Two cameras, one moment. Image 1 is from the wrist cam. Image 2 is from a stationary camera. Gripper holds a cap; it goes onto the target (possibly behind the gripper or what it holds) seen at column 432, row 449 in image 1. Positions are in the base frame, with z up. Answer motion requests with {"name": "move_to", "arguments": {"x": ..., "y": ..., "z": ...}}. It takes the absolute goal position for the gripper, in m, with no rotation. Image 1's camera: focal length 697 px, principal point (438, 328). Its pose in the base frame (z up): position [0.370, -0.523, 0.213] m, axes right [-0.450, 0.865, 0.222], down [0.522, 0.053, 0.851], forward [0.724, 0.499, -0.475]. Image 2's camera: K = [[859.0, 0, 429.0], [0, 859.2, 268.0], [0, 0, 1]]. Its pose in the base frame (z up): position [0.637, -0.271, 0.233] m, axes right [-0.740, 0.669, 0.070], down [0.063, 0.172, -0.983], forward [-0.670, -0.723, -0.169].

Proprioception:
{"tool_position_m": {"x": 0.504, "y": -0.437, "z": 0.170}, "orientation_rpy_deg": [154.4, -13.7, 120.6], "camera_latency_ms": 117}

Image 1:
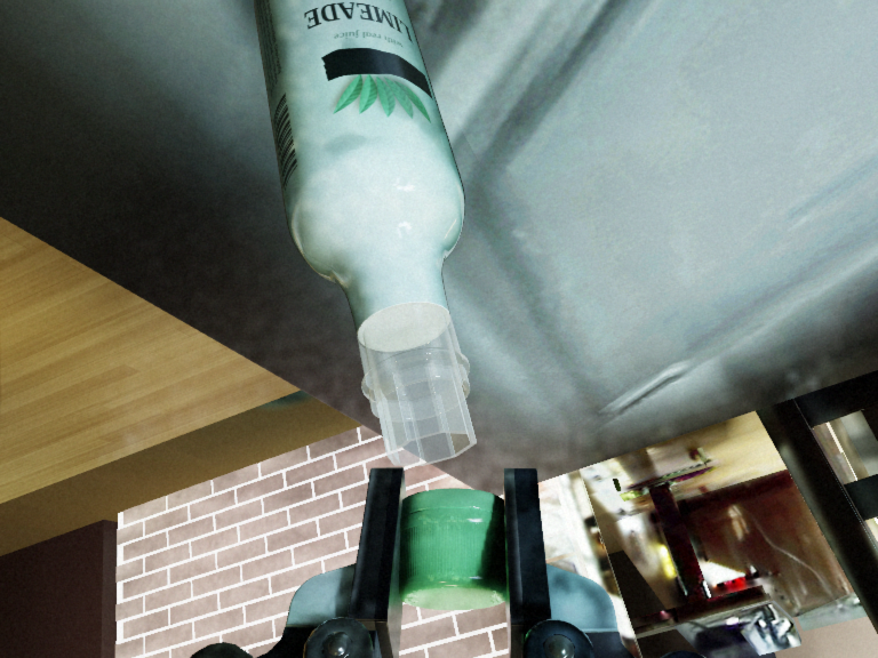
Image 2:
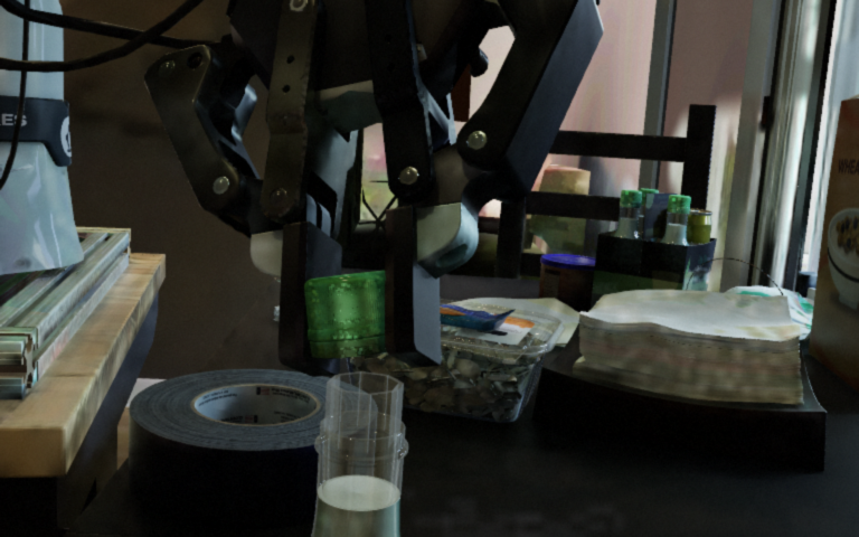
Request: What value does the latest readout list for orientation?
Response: [154.4, -13.7, 120.6]

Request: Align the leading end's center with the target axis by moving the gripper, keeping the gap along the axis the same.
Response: {"name": "move_to", "arguments": {"x": 0.497, "y": -0.443, "z": 0.170}}
